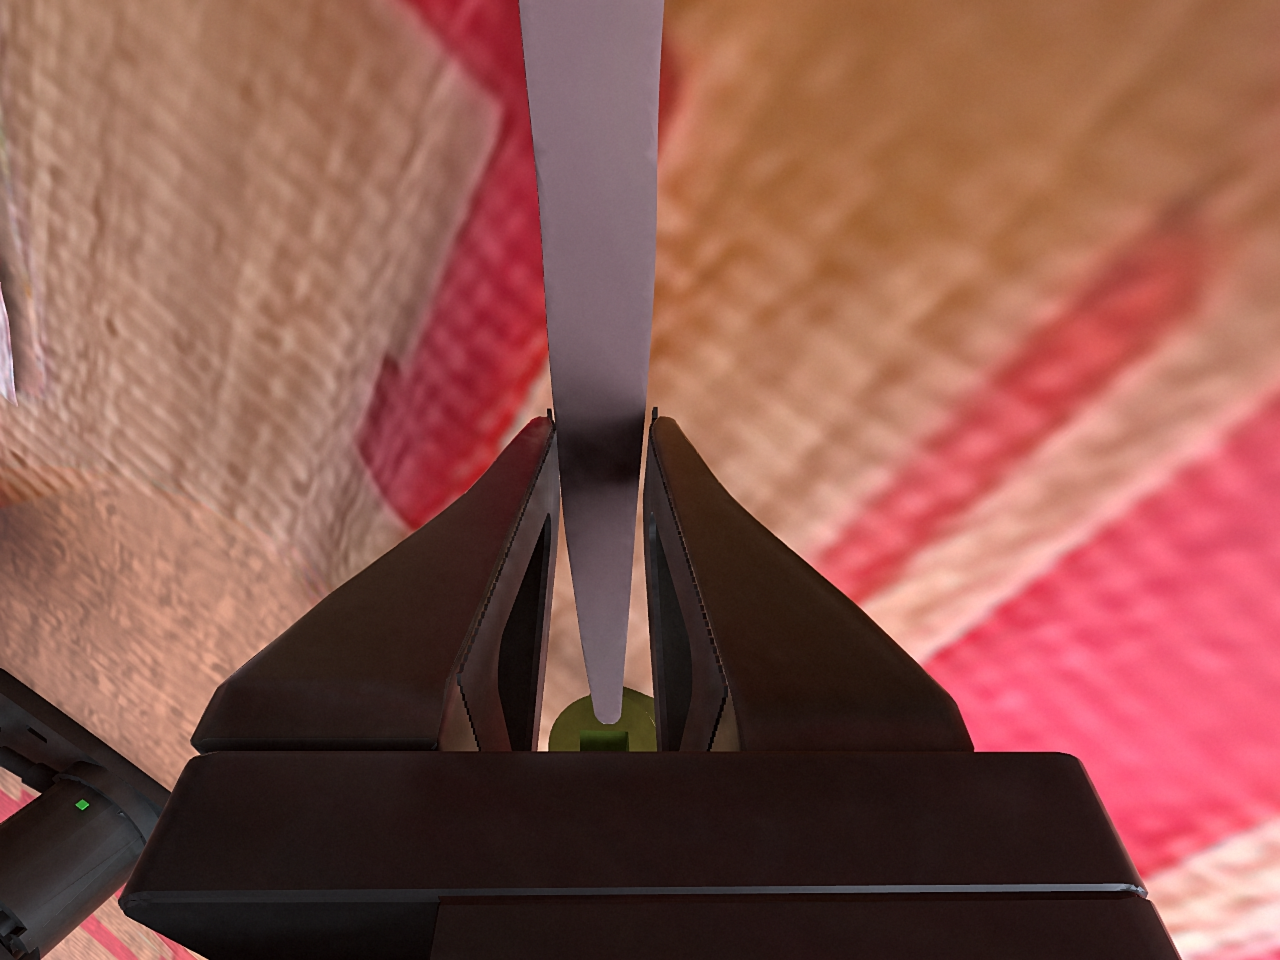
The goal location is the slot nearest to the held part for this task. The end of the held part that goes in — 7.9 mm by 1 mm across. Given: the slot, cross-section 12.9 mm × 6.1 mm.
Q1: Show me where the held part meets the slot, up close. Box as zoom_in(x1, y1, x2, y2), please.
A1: zoom_in(510, 620, 670, 780)
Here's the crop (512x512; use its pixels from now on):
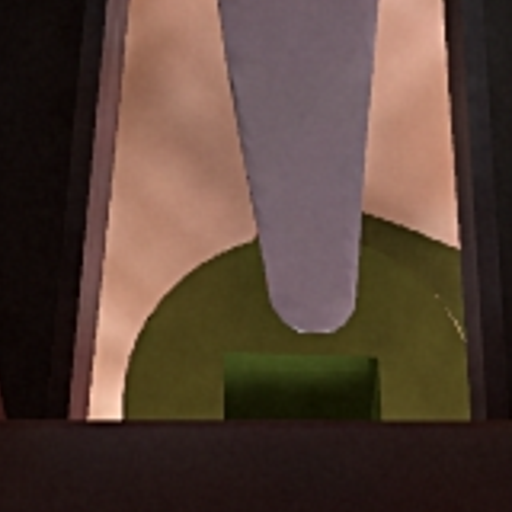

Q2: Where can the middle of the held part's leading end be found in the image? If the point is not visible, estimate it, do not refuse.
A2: (313,330)

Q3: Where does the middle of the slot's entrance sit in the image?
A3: (301,390)

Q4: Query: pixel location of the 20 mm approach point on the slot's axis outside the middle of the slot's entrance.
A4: (313,254)

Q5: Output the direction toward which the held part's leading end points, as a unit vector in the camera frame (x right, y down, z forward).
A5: [-0.02, 0.84, 0.54]

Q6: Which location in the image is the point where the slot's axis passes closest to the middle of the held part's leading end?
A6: (305,352)

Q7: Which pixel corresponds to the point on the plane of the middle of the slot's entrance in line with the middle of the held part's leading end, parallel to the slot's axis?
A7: (309,369)

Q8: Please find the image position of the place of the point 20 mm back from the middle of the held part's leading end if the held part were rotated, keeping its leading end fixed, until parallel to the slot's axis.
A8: (325,187)

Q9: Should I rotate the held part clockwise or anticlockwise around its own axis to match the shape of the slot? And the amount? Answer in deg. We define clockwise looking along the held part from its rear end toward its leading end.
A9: 1° clockwise

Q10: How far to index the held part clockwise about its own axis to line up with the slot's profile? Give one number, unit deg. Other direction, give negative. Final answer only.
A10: 1

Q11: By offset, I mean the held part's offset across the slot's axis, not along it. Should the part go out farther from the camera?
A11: No

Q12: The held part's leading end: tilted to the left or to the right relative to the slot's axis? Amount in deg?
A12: 4° right

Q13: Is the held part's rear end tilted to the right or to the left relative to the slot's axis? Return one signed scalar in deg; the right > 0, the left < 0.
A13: -4

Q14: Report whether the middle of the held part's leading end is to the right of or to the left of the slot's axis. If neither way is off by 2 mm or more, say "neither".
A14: neither

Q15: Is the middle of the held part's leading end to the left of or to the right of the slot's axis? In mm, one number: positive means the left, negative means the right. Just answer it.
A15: 0

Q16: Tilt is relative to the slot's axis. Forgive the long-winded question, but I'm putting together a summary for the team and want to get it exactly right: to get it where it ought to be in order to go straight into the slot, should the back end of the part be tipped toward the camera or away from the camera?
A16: Toward

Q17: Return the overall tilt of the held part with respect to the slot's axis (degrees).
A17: 8
